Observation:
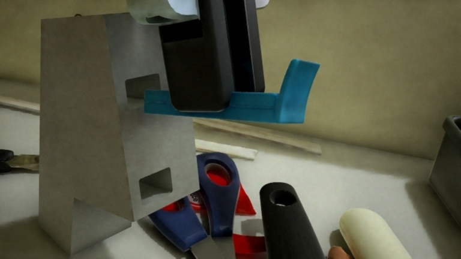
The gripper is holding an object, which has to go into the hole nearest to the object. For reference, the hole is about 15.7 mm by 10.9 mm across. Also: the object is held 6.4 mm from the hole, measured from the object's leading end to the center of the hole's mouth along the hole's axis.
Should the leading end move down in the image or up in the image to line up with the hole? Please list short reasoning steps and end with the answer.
Leading end at (157, 102), hole at (144, 91)
Gap along the axis ≈ 6.4 mm
Pushed straight in, it lands at (146, 100)
Its miss has a component of 9.3 px down in the image
Scale that way ≈ 2.75 px/mm
Offset = 9.3 / 2.75 = 3.4 mm
Answer: up
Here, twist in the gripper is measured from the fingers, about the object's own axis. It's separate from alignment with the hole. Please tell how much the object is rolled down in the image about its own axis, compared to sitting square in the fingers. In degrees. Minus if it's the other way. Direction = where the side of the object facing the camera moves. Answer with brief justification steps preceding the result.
Across its leading end, its midline runs from (157, 113) to (158, 90)
Square in the fingers, that would run from (159, 113) to (156, 90)
So it's rolled about 14° up in the image
Answer: -14
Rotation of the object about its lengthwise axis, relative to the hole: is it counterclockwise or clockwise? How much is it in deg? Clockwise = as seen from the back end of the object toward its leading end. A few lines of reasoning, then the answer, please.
Across its leading end, its midline runs from (157, 113) to (158, 90)
Matched to the hole, that would run from (159, 113) to (156, 90)
So it's rolled about 14° clockwise
Answer: clockwise, 14°
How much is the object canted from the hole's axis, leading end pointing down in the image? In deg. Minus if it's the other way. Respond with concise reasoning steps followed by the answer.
Leading end at (157, 102)
50 mm back along its center line: (273, 106)
If it were straight, that would be at (272, 116)
The difference has a component of 10.4 px up in the image
At about 3.52 px/mm, that's 10.4 / 3.52 = 3.0 mm
Its back end leans asin(3.0 / 50) = 3° that way, so its leading end points down in the image
Answer: +3
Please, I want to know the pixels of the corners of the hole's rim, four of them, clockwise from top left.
(124, 80), (158, 72), (162, 101), (128, 110)
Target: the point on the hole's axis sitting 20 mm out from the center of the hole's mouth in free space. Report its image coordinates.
(182, 95)
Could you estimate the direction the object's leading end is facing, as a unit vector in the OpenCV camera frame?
[-0.76, -0.06, 0.64]
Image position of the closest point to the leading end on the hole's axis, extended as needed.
(155, 92)
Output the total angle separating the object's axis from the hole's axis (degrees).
3°
